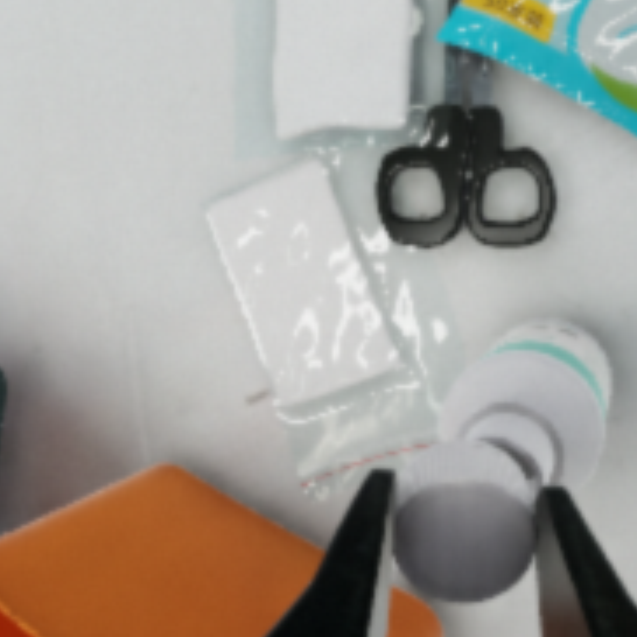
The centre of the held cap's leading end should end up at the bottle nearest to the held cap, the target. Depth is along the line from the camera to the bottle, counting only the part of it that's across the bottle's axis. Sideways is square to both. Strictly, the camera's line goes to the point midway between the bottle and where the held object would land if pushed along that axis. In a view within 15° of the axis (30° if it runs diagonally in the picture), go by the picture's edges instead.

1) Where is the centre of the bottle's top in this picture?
x=494, y=483

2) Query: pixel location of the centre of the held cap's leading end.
x=462, y=501

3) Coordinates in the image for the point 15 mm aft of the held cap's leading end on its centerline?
x=463, y=532

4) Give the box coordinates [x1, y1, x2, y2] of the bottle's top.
[444, 436, 544, 528]

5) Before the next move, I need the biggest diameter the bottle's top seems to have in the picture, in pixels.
100

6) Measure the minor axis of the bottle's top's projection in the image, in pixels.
89

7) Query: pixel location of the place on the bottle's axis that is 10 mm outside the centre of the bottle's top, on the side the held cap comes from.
x=484, y=500

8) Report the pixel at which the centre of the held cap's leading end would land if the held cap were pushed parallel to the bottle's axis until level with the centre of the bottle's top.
x=477, y=476

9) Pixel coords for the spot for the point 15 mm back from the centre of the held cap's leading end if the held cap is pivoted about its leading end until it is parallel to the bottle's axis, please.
x=443, y=531

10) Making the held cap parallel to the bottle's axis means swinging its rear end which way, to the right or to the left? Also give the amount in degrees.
13° left

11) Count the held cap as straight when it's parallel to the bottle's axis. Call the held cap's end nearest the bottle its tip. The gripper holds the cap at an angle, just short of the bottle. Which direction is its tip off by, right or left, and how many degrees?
Left, 13 degrees
